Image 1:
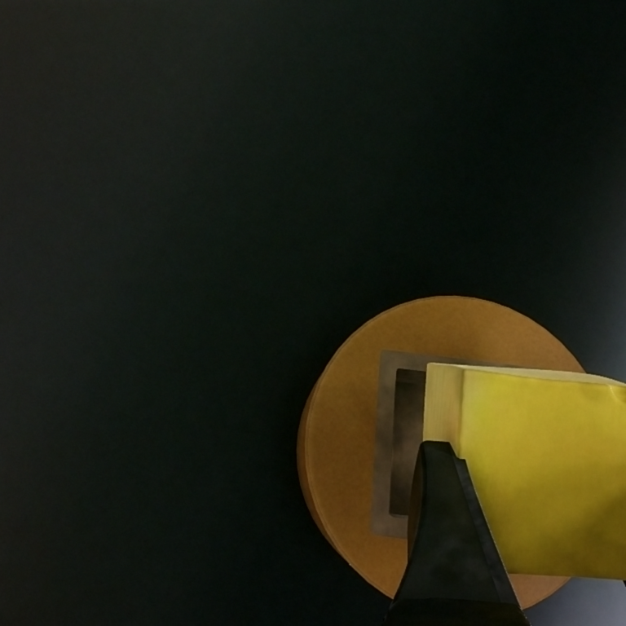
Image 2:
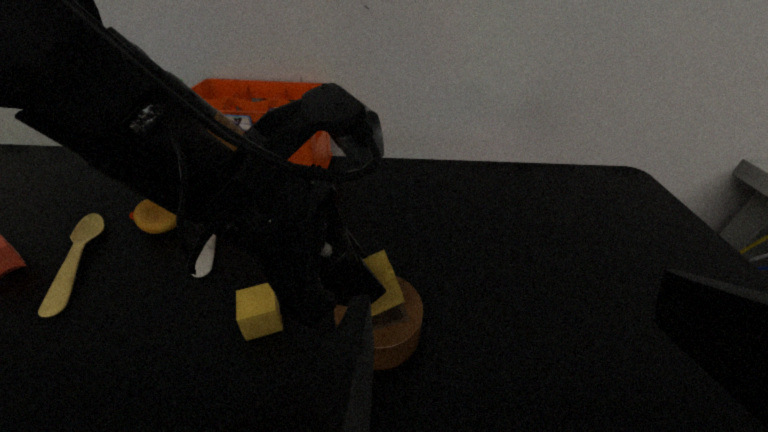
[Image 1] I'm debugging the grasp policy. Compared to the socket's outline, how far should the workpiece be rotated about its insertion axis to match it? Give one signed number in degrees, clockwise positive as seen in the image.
2°
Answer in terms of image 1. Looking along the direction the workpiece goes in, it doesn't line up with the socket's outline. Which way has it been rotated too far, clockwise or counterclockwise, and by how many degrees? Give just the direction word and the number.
counterclockwise 2
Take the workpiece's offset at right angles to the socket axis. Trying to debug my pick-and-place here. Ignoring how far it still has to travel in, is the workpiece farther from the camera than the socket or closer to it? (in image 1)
Farther
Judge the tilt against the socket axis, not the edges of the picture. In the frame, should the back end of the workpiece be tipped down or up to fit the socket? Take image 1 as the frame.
up
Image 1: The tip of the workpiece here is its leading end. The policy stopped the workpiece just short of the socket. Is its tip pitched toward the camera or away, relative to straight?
Its tip is pitched away from the camera.
